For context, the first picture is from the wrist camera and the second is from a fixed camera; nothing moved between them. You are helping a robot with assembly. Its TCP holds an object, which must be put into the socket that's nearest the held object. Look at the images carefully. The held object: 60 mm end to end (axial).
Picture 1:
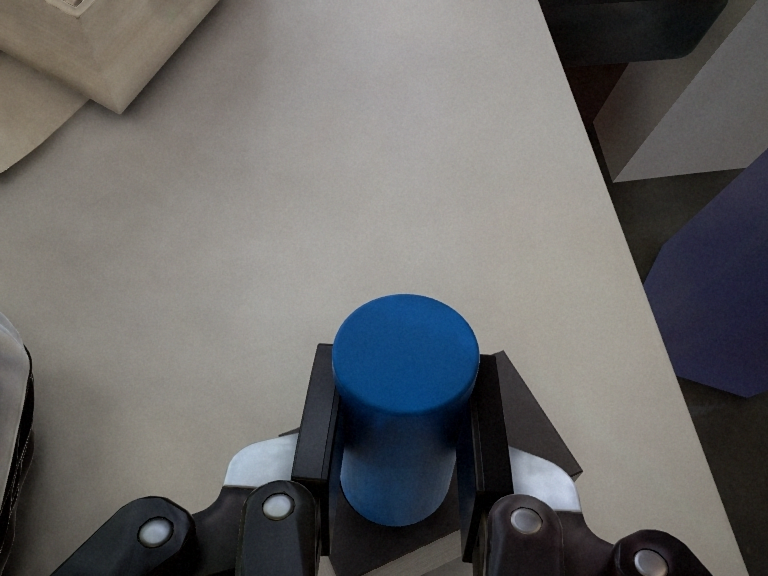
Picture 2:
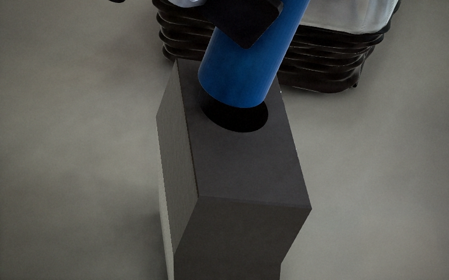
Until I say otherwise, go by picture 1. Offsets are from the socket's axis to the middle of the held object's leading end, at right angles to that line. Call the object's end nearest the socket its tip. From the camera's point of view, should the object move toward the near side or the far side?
Toward the far side.
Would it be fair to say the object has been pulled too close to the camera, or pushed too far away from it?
pulled
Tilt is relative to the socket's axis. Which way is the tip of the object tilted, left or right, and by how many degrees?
Right, 4 degrees
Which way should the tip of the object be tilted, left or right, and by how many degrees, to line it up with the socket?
Left, 4 degrees
